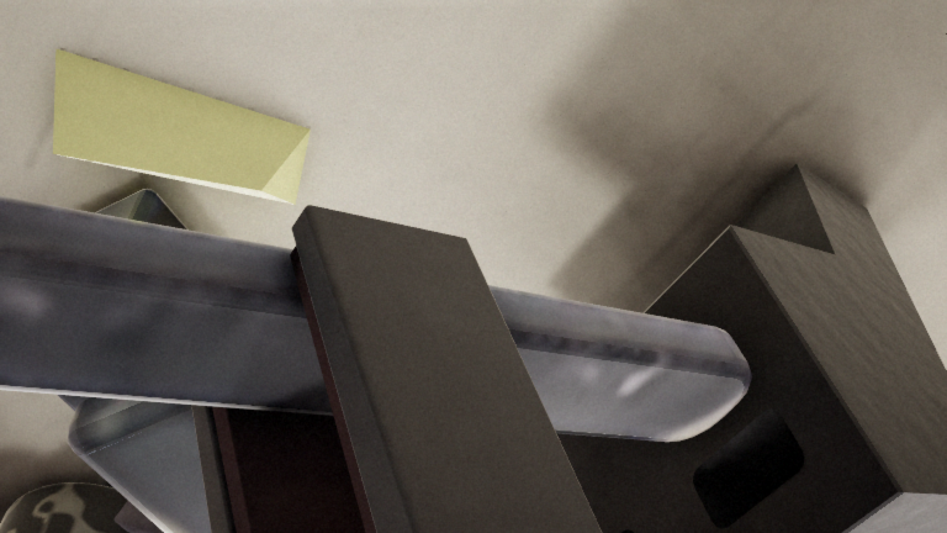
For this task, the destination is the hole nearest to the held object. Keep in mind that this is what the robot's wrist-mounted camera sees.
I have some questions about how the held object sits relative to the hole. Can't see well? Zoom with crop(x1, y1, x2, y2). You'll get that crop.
crop(500, 143, 890, 533)
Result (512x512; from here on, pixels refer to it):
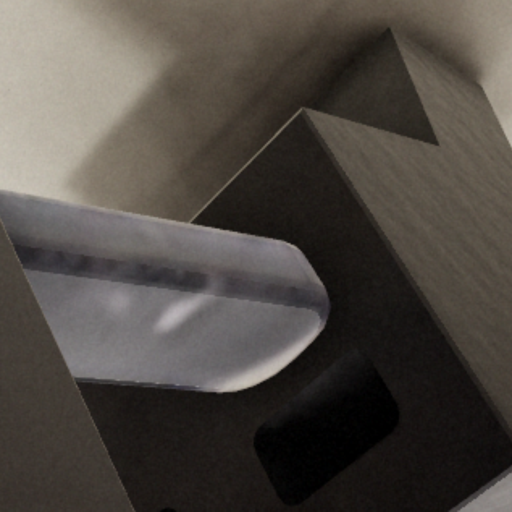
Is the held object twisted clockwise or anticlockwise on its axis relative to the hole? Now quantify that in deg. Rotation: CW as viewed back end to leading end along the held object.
Anticlockwise, 2 degrees
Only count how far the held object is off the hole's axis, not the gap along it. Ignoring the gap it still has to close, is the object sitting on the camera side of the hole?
No
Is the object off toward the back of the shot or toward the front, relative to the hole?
Toward the back
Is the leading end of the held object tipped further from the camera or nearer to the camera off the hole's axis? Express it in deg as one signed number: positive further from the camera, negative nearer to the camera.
-1
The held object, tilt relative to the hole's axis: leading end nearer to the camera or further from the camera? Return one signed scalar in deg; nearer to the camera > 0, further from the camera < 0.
+1
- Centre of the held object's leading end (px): (289, 322)
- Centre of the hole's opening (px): (323, 428)
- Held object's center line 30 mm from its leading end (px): (95, 297)
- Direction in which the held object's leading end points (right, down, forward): [0.78, 0.15, 0.60]
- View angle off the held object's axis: 39 degrees
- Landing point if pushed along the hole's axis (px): (322, 327)
